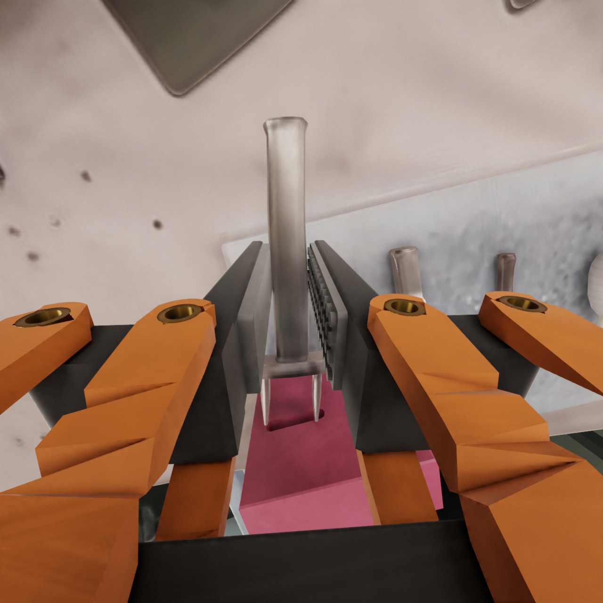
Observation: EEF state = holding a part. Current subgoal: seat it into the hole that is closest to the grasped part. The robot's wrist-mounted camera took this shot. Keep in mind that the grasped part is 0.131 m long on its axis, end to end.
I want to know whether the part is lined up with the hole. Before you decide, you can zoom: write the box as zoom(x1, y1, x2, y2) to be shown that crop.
zoom(100, 190, 420, 510)
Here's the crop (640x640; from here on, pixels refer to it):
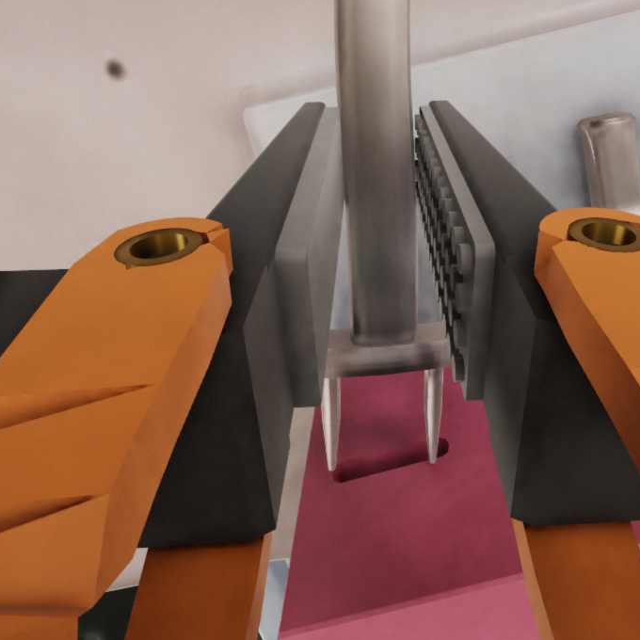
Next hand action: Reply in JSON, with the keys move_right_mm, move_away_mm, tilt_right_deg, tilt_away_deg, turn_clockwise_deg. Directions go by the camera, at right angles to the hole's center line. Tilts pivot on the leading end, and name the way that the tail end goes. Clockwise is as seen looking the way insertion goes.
{"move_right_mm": 2.3, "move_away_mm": 4.5, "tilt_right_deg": -13, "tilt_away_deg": -3, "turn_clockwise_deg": 0}
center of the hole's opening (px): (390, 459)
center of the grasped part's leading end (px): (382, 465)
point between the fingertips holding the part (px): (378, 155)
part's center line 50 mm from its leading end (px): (376, 266)
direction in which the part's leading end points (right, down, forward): [0.02, 0.98, 0.20]
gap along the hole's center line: 0.003 m
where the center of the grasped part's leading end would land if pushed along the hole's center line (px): (385, 475)
